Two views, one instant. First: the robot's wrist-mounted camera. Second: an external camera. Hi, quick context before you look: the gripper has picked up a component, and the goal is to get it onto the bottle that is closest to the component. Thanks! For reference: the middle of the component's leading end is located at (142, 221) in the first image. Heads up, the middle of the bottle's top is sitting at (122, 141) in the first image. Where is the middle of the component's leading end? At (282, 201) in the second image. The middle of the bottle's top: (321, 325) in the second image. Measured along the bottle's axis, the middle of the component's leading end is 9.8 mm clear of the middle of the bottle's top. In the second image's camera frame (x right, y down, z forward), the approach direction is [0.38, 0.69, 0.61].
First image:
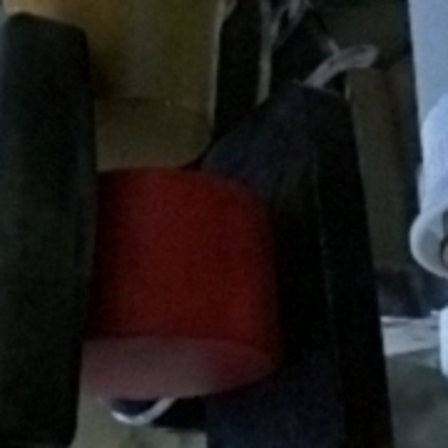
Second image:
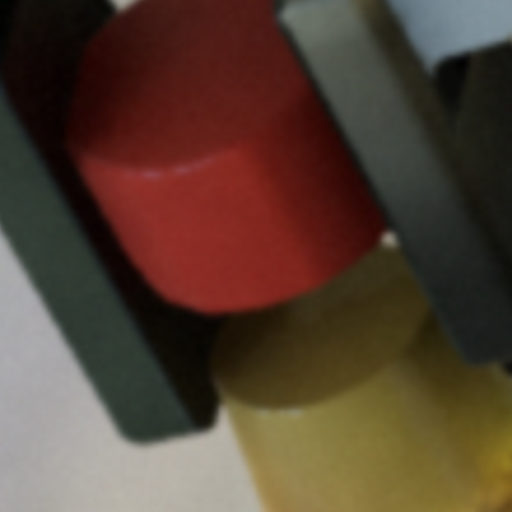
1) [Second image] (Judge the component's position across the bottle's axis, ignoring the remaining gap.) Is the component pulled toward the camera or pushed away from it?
pushed
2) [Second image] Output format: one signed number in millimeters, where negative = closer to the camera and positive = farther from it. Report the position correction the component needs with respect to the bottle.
-2.6
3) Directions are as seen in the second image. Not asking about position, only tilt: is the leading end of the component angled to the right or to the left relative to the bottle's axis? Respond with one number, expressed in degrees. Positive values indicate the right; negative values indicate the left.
0
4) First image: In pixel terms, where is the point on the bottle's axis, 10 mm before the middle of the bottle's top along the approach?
(123, 234)
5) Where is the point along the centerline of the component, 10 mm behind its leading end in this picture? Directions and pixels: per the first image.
(144, 322)
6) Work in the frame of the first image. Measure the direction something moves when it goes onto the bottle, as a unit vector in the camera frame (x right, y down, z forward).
[-0.02, -0.86, 0.51]
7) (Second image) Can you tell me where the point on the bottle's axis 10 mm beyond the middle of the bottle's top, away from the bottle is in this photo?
(268, 229)
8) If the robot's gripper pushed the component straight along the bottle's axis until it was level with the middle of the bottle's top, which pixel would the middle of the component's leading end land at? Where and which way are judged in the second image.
(334, 295)
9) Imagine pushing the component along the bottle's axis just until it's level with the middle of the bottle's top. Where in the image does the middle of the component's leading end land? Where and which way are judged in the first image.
(140, 129)
